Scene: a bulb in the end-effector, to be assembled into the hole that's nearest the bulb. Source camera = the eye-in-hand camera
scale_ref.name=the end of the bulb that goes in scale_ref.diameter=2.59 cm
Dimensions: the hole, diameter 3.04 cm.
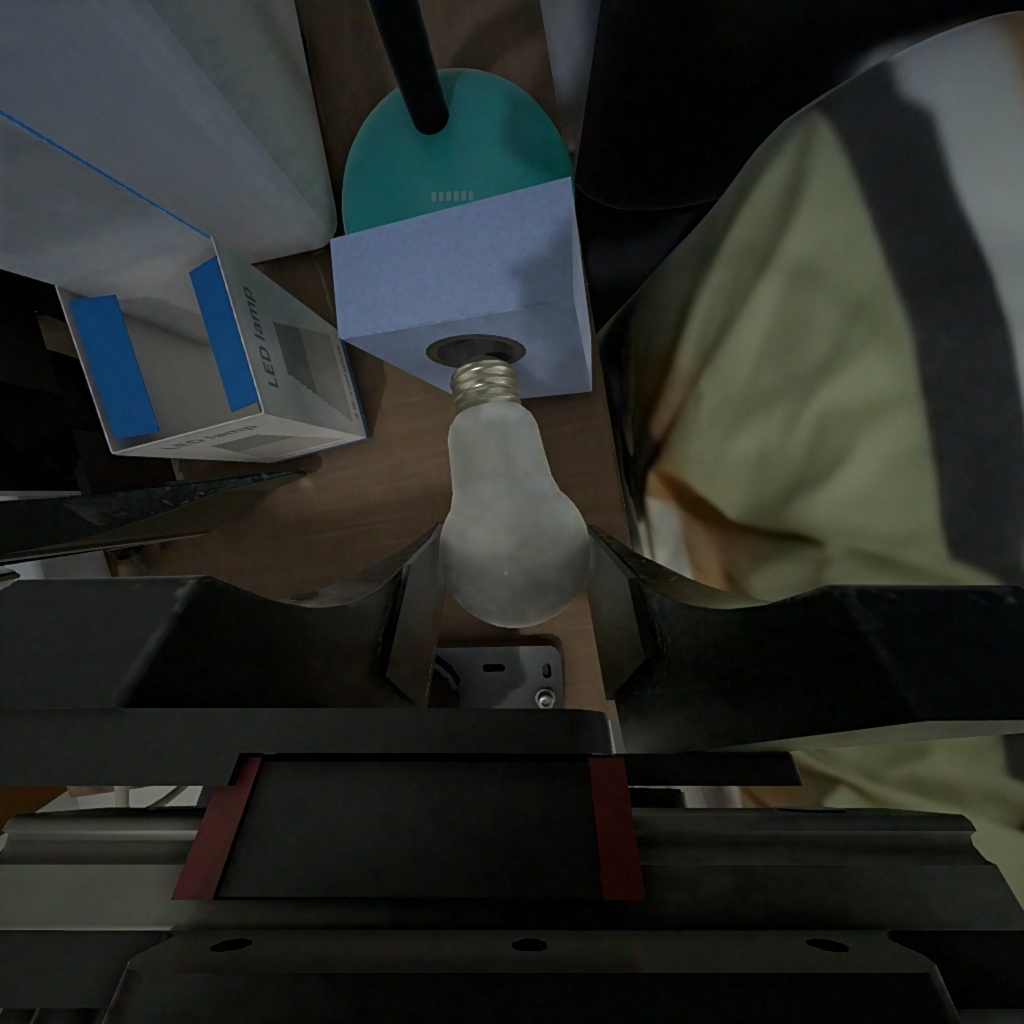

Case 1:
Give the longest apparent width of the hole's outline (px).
80

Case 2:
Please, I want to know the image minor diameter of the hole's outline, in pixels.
28

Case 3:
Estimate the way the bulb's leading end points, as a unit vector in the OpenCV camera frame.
[-0.18, -0.98, 0.02]

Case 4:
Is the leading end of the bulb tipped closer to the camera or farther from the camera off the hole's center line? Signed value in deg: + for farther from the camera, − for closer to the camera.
7.8

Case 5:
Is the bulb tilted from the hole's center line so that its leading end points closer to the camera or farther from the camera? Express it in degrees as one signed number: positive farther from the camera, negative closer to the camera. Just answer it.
7.8

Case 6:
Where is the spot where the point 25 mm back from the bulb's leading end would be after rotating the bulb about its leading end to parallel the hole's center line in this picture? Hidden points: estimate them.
[482, 425]

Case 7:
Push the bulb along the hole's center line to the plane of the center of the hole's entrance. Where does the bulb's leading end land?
[478, 355]

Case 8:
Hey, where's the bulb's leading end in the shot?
[479, 360]

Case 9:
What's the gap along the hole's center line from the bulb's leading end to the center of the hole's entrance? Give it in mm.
1.8 mm

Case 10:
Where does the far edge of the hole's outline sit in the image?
[477, 366]

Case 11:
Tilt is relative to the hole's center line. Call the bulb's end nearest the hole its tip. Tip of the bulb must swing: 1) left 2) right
2

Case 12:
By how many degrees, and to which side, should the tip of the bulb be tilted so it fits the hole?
7.7° to the right

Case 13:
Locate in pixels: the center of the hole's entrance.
[476, 354]

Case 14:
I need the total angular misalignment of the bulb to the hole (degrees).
10.9
